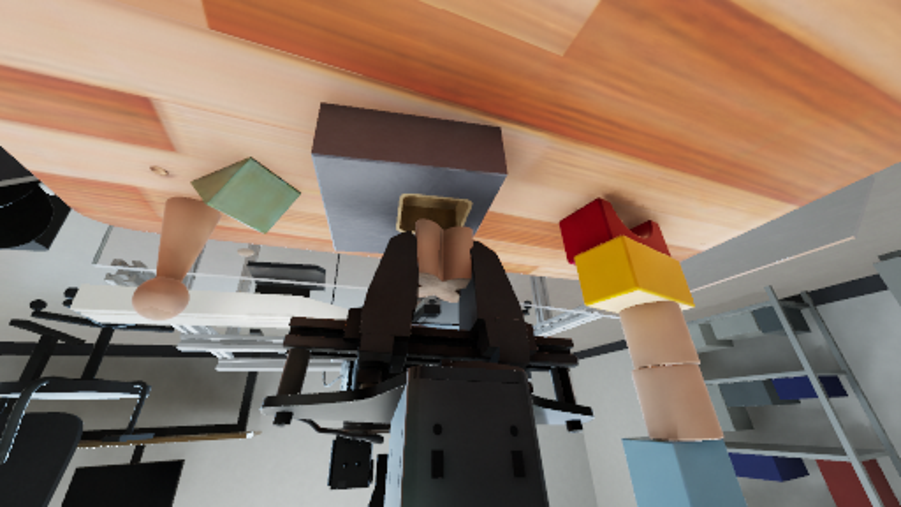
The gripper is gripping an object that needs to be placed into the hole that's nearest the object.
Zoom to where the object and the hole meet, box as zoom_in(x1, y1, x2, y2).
zoom_in(350, 130, 530, 310)
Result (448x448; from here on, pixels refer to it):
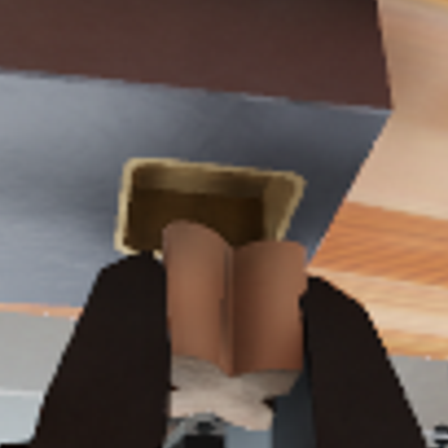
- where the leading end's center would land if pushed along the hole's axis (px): x=221, y=232
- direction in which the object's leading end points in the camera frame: [0.00, -0.86, 0.51]
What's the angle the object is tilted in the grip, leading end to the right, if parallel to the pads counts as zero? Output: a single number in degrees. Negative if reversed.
-1
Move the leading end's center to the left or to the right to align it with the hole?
left
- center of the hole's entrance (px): x=206, y=217
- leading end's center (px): x=223, y=271
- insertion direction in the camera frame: [-0.04, -0.90, 0.44]
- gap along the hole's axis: 8 mm
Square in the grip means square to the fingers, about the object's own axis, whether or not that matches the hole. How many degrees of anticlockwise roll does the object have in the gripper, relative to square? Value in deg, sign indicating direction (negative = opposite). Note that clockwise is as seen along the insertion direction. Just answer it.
-3
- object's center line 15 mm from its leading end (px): x=222, y=344
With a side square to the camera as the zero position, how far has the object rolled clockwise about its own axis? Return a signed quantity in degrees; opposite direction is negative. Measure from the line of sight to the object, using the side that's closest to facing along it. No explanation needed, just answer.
14
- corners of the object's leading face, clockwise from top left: x=168, y=217, x=312, y=242, x=268, y=315, x=141, y=297
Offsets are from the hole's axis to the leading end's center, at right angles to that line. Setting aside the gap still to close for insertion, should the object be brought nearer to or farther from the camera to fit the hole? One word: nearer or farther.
nearer
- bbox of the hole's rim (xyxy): [121, 161, 303, 261]
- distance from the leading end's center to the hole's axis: 6 mm
